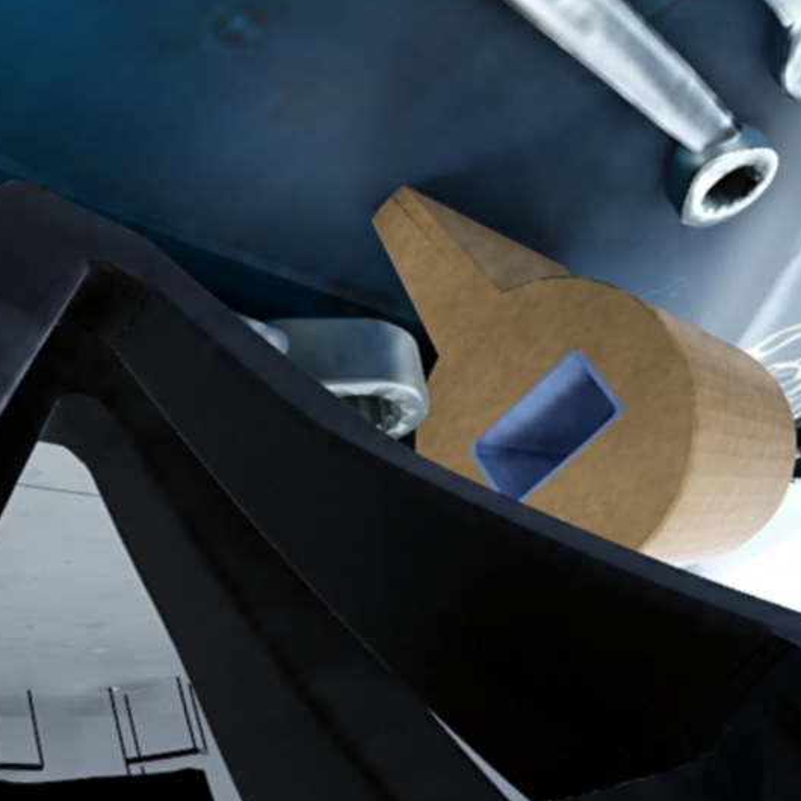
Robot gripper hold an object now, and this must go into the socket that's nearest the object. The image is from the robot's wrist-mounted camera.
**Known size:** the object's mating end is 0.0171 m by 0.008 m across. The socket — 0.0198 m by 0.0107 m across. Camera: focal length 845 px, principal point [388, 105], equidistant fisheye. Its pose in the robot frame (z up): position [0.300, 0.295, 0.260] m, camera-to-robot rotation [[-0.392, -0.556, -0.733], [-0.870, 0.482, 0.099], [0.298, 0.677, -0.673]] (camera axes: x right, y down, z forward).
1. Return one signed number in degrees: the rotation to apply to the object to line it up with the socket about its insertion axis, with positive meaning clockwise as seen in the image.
-14
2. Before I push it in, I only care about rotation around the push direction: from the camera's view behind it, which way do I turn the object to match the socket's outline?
Counterclockwise
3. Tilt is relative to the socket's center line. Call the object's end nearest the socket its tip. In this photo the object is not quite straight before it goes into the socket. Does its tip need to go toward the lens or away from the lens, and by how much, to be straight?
Away from the lens, 8°
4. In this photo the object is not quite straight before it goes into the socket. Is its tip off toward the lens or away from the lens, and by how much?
Toward the lens, 8°
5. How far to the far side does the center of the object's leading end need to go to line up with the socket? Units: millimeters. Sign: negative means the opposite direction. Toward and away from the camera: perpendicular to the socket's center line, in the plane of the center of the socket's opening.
-5
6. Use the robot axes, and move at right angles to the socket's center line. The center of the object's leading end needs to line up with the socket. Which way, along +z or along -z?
+z
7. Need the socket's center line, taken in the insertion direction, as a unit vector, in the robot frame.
[-0.95, -0.30, 0.00]
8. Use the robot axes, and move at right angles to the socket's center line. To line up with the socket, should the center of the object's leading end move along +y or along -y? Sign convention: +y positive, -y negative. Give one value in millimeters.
-3
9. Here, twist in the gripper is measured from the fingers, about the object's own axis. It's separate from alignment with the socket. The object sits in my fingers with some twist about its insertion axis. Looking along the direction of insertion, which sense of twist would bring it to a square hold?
Counterclockwise
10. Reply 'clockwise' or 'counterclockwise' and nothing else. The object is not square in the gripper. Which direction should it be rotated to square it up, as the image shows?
counterclockwise
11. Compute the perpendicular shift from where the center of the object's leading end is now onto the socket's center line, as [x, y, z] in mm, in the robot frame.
[1.1, -3.5, 2.8]
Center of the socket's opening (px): [542, 430]
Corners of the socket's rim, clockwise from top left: [471, 446], [573, 351], [618, 411], [510, 507]
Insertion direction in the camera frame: [0.63, 0.39, 0.67]
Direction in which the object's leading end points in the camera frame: [0.72, 0.44, 0.54]
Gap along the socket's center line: 24 mm
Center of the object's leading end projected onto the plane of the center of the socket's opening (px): [512, 426]
